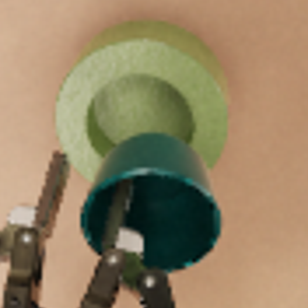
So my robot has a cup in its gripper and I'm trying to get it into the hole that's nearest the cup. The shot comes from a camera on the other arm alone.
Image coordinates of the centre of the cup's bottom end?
(153, 168)

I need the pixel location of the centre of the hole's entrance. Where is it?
(139, 127)

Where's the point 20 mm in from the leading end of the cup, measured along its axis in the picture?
(152, 192)

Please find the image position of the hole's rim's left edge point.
(85, 114)

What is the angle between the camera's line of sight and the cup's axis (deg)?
37

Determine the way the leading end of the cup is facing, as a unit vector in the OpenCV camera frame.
[0.09, -0.71, 0.70]

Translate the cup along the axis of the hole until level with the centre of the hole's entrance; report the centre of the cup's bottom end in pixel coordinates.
(160, 136)

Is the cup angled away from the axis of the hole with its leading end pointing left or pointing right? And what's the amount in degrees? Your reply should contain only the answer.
5° left

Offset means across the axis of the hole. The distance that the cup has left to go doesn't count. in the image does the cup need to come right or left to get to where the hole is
left

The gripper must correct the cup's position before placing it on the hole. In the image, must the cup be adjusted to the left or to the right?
To the left
